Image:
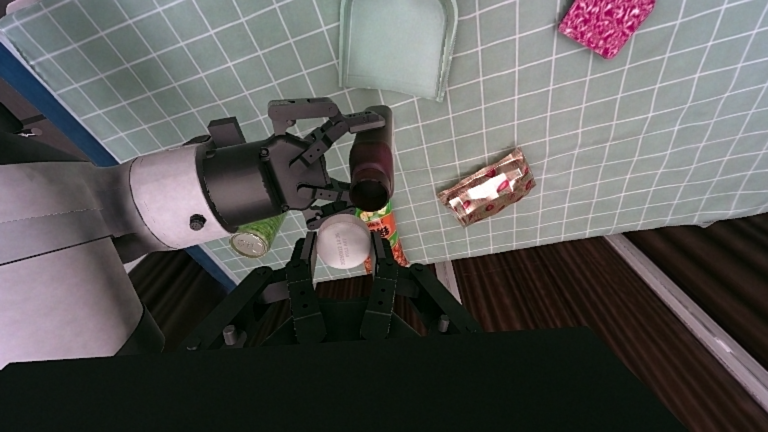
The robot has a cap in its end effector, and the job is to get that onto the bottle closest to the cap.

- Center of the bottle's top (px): (369, 196)
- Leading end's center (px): (344, 236)
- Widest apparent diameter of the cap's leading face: 53 px
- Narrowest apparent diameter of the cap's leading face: 44 px
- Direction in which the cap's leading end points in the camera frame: [-0.12, -0.46, 0.88]
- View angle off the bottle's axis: 34°
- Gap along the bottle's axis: 34 mm
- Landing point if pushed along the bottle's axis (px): (349, 211)
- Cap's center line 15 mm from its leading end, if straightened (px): (341, 250)
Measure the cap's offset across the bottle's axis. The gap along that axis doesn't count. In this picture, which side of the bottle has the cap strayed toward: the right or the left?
It has strayed toward the left.
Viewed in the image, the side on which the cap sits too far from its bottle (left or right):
Left
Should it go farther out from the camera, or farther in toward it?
Farther in toward the camera, 20 mm.
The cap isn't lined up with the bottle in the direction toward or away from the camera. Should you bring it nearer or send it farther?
Nearer
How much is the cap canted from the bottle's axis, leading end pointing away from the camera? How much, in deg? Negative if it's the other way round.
+12
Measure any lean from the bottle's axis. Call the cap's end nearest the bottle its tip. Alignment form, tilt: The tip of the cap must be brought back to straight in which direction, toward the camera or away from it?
The tip must be brought back 12° toward the camera.
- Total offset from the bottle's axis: 25 mm
